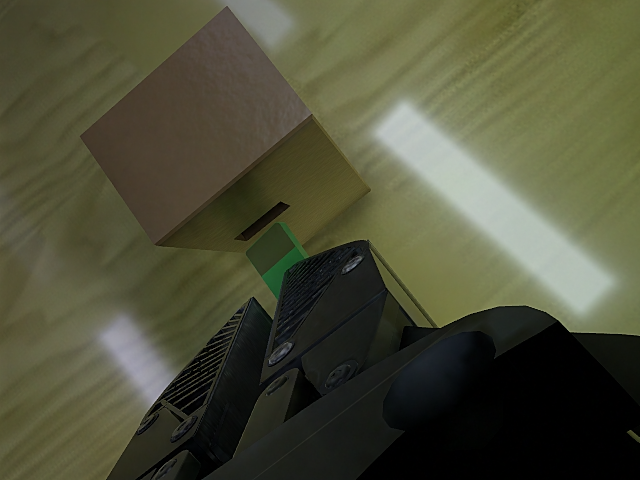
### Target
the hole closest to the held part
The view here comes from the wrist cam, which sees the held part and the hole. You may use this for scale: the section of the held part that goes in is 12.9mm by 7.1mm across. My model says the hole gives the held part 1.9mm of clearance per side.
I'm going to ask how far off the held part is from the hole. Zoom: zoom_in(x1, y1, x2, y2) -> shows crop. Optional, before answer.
zoom_in(190, 180, 300, 290)
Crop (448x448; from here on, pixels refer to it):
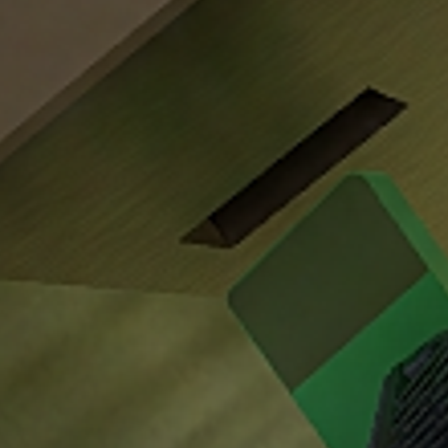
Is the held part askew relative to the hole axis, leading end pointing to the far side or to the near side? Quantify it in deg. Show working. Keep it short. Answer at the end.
If it were straight, the held part would be seen about 76° from end-on
It's seen about 83° from end-on
Its back end leans 83 - 76 = 7° to the far side, so its leading end points to the near side
=> Near side, 7°
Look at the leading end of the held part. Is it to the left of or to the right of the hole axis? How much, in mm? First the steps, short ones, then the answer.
Leading end at (300, 217), hole at (296, 171)
Gap along the axis ≈ 2.8 mm
Pushed straight in, it lands at (276, 185)
Its miss has a component of 24.5 px left
Scale that way ≈ 14.56 px/mm
Offset = 24.5 / 14.56 = 1.7 mm
=> Left, 1.7 mm
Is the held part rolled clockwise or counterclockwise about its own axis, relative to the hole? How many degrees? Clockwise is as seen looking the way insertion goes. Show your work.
Across its leading end, its midline runs from (231, 269) to (369, 165)
Matched to the hole, that would run from (230, 269) to (369, 165)
So it's rolled about 1° counterclockwise
=> Counterclockwise, 1°
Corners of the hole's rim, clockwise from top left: (176, 241), (368, 86), (410, 105), (231, 249)
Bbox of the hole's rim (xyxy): [176, 86, 410, 249]
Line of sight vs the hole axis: 75°
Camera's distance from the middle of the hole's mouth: 15.3 cm
